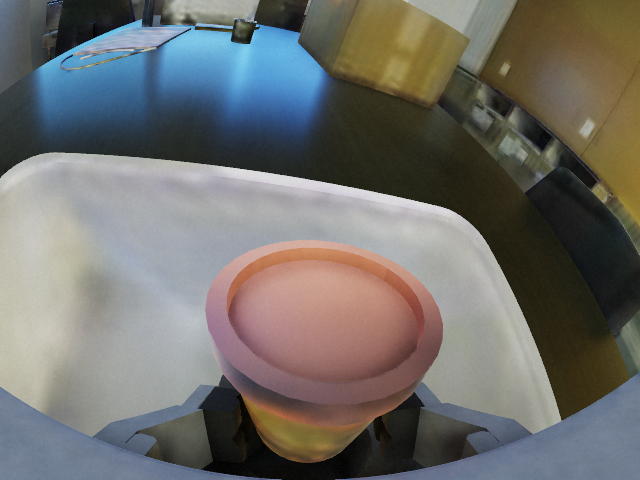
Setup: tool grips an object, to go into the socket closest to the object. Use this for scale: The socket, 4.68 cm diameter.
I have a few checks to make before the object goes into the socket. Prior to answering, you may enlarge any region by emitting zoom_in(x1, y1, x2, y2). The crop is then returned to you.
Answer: zoom_in(150, 180, 450, 480)
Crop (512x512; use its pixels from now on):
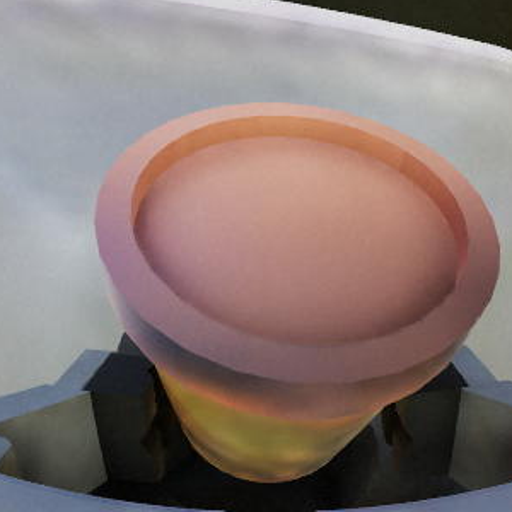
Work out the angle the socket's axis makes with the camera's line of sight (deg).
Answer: 41
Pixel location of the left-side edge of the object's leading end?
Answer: [180, 386]
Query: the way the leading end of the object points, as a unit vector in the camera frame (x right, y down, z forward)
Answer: [-0.12, 0.88, 0.46]
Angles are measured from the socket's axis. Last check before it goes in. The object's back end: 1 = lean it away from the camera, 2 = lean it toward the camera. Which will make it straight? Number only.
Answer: 1
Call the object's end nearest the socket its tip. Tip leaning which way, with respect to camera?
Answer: Away from the camera.
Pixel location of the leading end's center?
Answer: [266, 403]
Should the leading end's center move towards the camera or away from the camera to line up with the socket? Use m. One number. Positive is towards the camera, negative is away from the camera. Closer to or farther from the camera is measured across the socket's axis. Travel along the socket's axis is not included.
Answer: 0.0042
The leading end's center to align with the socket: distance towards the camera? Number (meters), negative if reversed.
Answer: 0.0042
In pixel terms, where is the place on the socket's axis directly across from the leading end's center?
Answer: [264, 418]
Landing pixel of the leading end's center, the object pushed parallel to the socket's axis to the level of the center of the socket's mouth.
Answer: [263, 421]
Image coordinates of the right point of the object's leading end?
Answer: [352, 414]
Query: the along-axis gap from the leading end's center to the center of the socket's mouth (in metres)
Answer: 0.0055
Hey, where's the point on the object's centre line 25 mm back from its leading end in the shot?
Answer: [279, 337]
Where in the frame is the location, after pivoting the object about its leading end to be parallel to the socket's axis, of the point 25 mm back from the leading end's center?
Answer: [282, 305]
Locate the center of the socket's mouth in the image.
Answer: [261, 435]
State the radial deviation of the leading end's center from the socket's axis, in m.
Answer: 0.0042
